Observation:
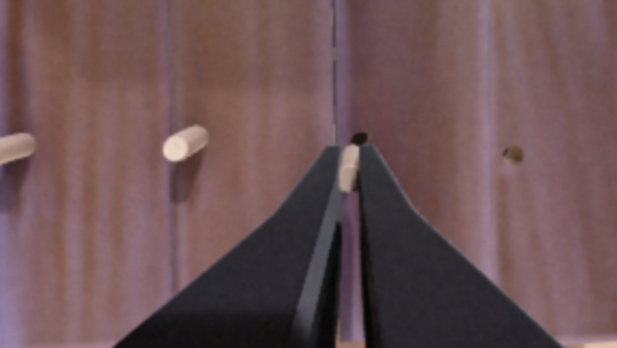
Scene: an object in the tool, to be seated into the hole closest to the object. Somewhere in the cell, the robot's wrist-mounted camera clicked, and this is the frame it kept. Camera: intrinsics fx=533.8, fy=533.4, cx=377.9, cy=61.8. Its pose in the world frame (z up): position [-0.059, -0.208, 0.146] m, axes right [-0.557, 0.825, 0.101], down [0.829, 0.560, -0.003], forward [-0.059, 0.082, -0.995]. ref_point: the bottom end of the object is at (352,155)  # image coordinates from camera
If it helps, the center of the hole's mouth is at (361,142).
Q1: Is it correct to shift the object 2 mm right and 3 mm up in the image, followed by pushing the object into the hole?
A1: Not yet. Tilt the object's back end 4 degrees right, pivoting on its leading end. Then make that move, and slide it straight in.
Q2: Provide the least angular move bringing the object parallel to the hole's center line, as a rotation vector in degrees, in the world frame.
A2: [-4, -1, 0]
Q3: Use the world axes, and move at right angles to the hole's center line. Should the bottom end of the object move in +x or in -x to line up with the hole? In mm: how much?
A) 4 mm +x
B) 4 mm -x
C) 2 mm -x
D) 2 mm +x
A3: B
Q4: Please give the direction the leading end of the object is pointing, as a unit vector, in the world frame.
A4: [-0.02, 0.07, -1.00]
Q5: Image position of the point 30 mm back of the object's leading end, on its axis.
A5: (349,179)
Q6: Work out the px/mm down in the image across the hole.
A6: 3.9
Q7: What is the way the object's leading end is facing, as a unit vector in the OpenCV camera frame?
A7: [-0.03, 0.02, 1.00]
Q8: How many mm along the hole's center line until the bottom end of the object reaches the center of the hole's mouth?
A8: Can't tell exactly when looking along the axis: roughly 0 to 11 mm. A side view would help.
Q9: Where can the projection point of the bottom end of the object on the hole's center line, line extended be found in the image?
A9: (362,144)
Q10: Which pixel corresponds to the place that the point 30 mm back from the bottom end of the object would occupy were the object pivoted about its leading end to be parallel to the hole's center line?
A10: (360,182)
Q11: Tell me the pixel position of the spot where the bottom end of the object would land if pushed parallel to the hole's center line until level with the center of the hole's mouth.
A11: (351,154)
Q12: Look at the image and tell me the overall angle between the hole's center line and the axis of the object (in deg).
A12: 4 degrees
